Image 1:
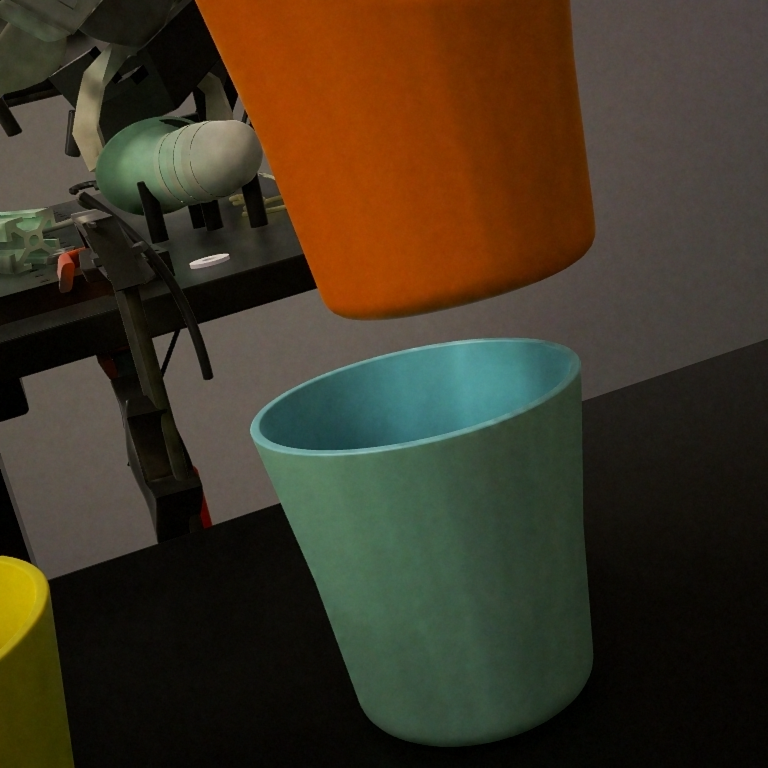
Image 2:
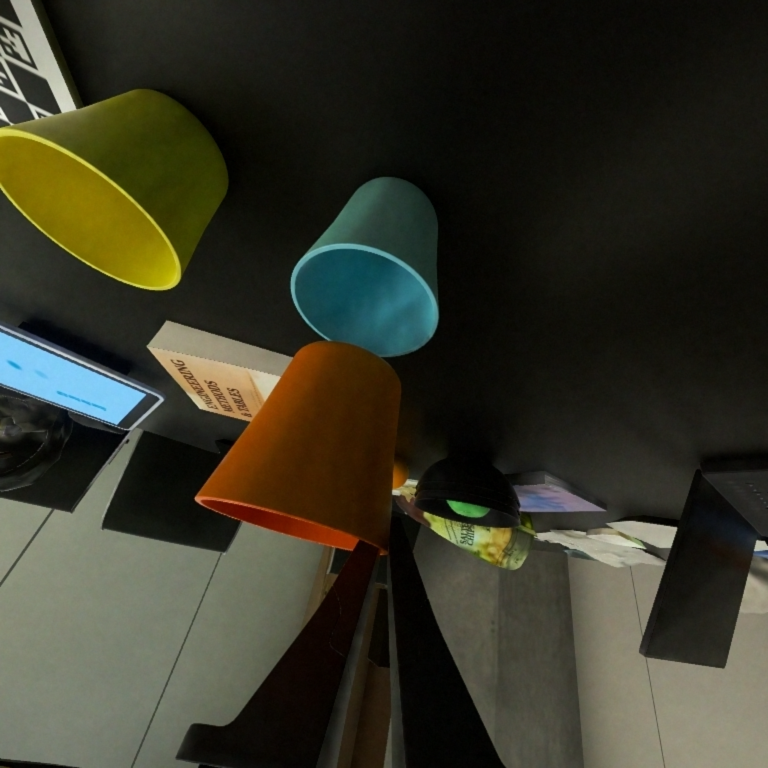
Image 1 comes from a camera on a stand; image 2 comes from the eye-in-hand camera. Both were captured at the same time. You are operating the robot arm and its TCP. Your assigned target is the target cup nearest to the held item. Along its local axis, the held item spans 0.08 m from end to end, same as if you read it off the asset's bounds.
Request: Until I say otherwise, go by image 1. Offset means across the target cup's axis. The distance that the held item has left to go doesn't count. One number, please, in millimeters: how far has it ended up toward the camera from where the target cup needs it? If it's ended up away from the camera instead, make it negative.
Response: +16.0 mm
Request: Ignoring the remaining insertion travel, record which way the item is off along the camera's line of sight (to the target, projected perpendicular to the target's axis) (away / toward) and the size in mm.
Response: Toward, 16.0 mm
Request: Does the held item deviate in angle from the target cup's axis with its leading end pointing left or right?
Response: Right
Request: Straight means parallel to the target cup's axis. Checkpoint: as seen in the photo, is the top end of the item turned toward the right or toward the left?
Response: left
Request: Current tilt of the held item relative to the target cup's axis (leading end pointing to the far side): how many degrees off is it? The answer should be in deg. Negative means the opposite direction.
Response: -2
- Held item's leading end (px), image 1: (462, 283)
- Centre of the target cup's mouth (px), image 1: (413, 389)
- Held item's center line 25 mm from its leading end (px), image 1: (433, 170)
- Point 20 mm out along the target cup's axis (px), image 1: (395, 308)
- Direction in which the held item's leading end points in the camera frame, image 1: [0.26, 0.94, 0.24]
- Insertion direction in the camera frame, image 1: [0.21, 0.94, 0.27]
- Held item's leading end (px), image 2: (349, 373)
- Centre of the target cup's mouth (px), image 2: (363, 311)
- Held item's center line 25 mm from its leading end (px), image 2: (335, 413)
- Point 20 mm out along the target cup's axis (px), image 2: (353, 341)
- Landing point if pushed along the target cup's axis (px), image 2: (360, 337)
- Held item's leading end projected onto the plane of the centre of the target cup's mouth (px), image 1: (484, 395)
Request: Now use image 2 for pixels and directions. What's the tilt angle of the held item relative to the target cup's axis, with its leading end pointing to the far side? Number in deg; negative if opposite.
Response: +3
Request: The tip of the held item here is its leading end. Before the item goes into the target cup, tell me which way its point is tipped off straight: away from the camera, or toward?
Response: Away
